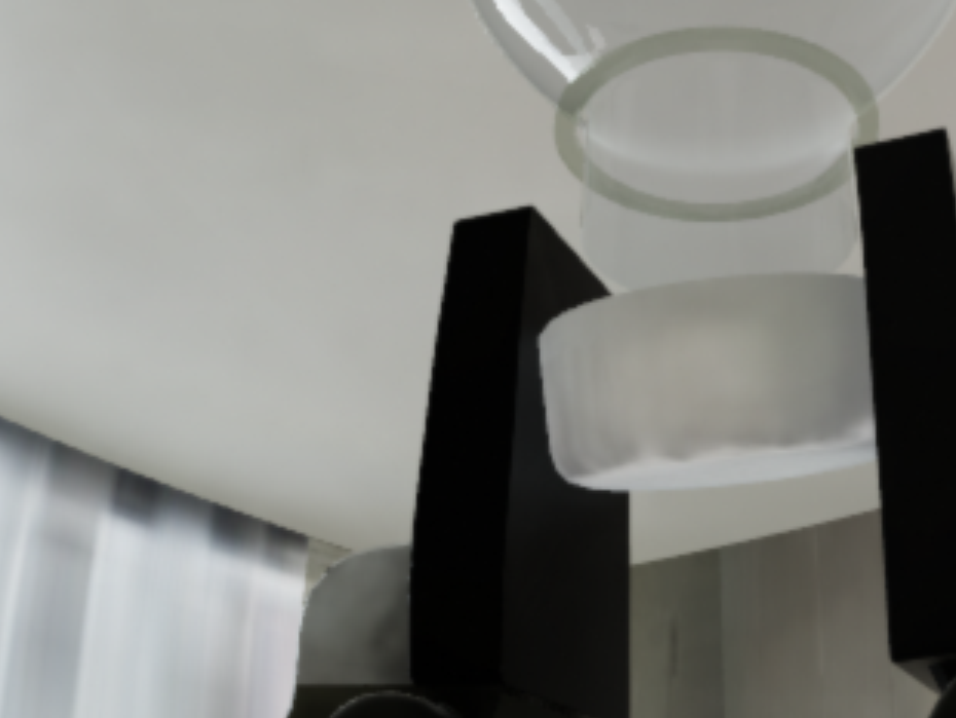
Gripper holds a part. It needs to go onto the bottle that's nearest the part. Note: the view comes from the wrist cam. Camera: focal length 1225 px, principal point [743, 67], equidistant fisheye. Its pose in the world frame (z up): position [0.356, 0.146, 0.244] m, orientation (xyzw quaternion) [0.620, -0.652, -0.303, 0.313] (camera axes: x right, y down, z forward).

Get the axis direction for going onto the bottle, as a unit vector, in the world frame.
[0.00, 0.00, -1.00]
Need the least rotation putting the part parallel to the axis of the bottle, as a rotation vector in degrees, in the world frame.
[-4, 14, 0]
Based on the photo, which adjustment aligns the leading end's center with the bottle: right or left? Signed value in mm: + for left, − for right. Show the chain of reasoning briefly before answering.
Leading end at [722, 321], bottle at [719, 240]
Gap along the axis ≈ 7.2 mm
Pushed straight on, it lands at [720, 241]
Its miss has a component of 0.6 px right
Scale that way ≈ 12.46 px/mm
Offset = 0.6 / 12.46 = 0.0 mm
=> 0.0
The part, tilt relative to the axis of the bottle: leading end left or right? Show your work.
Leading end at [722, 321]
10 mm back along its center line: [736, 448]
If it were straight, that would be at [725, 441]
The difference has a component of 10.8 px right
At about 13.47 px/mm, that's 10.8 / 13.47 = 0.8 mm
Its tail end leans asin(0.8 / 10) = 5° that way, so its leading end points left
=> Left
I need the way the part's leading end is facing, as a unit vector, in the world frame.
[0.24, 0.07, -0.97]
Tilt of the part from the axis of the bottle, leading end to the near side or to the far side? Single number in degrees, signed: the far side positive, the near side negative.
-14
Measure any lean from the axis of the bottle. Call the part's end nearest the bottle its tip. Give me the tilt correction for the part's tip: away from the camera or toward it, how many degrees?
Away from the camera, 14°
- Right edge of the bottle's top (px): [859, 236]
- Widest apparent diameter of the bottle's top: 280 px
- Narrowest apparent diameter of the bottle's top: 141 px
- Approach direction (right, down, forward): [-0.03, -0.78, 0.62]
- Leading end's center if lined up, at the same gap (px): [721, 320]
